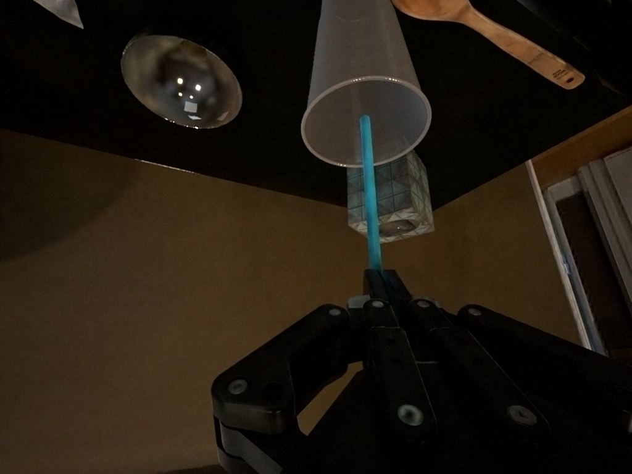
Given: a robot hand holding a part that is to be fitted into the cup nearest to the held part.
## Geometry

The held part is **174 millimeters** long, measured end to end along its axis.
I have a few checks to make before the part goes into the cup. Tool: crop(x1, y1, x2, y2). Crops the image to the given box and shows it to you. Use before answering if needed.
crop(220, 0, 500, 280)
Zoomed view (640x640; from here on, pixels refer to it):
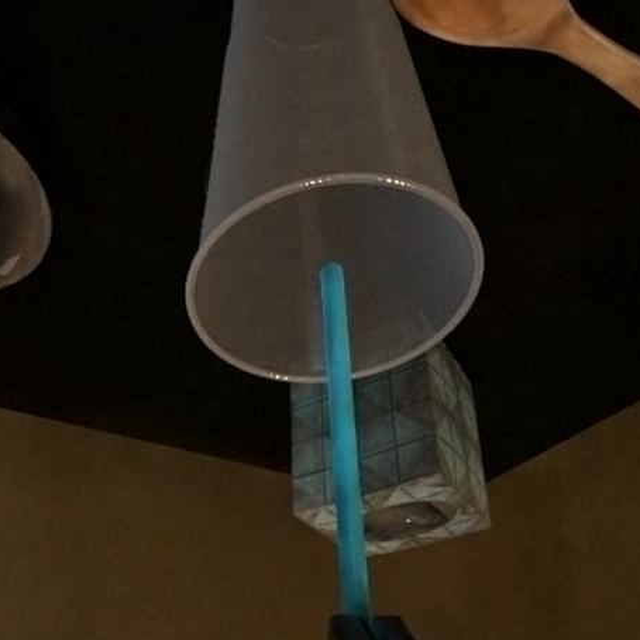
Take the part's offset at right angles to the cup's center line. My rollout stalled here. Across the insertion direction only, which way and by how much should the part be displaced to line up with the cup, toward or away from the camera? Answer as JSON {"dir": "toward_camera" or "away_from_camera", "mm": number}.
{"dir": "away_from_camera", "mm": 16}
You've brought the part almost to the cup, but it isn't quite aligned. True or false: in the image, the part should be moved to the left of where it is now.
True
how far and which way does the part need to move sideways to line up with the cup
1 mm left
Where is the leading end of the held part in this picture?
(331, 269)
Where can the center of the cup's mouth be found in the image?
(330, 300)
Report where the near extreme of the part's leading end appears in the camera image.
(330, 261)
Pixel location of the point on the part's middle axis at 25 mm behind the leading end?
(335, 333)
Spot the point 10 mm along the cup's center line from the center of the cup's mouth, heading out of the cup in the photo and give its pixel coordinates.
(332, 324)
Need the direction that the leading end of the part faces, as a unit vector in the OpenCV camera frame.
[0.00, -0.93, 0.38]
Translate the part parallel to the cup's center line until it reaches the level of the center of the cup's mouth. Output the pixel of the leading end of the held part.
(330, 265)
